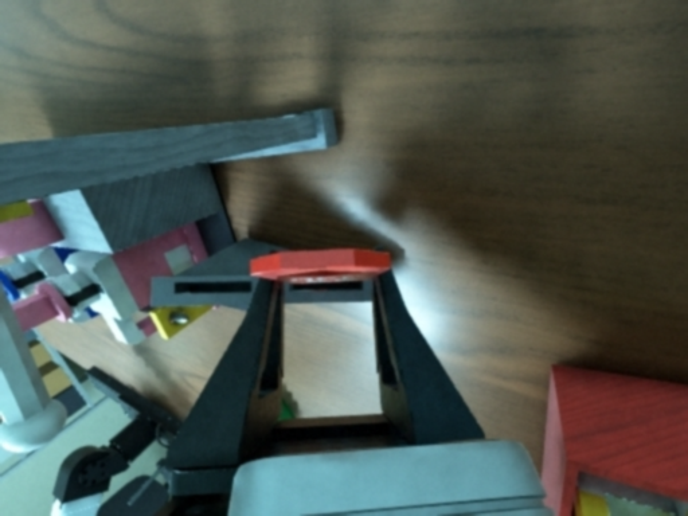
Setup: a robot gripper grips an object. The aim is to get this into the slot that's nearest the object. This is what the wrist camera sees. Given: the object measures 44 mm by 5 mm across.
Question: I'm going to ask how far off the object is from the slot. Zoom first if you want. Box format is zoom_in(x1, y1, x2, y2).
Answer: zoom_in(240, 180, 400, 340)
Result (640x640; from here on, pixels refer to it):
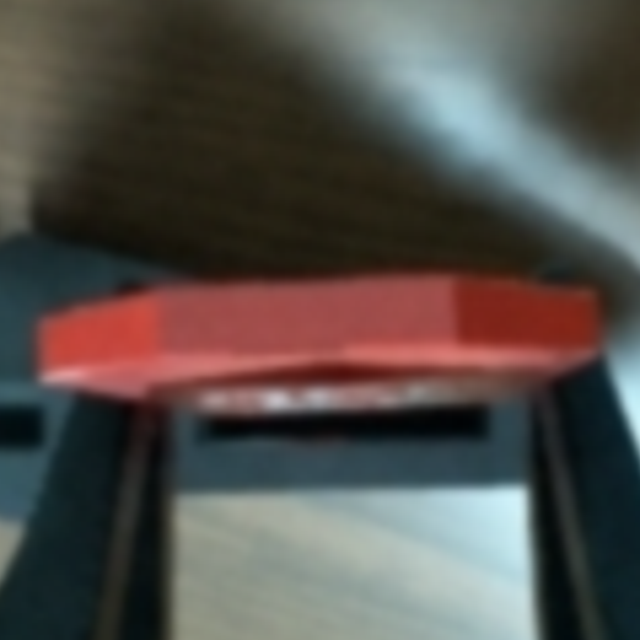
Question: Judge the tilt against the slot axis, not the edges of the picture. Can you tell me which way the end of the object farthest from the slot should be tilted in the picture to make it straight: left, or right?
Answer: Right
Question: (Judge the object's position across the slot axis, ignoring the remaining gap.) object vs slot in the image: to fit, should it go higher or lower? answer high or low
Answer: low
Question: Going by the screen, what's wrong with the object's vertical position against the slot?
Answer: It's high
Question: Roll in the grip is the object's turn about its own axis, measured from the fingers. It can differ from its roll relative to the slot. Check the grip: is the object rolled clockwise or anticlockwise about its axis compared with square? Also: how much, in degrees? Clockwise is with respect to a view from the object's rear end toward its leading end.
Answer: 0.7 degrees anticlockwise
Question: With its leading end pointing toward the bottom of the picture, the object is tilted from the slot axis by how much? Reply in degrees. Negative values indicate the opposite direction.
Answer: 3.0
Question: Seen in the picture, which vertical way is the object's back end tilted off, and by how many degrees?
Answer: Up, 3.0°
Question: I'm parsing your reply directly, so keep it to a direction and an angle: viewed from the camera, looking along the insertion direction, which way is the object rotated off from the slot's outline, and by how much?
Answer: counterclockwise 1.7°
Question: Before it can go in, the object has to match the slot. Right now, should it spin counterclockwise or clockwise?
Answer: clockwise
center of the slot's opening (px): (342, 421)
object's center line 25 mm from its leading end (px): (353, 380)
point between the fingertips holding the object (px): (345, 297)
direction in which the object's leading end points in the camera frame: [-0.01, 0.12, 0.99]
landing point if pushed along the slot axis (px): (360, 390)
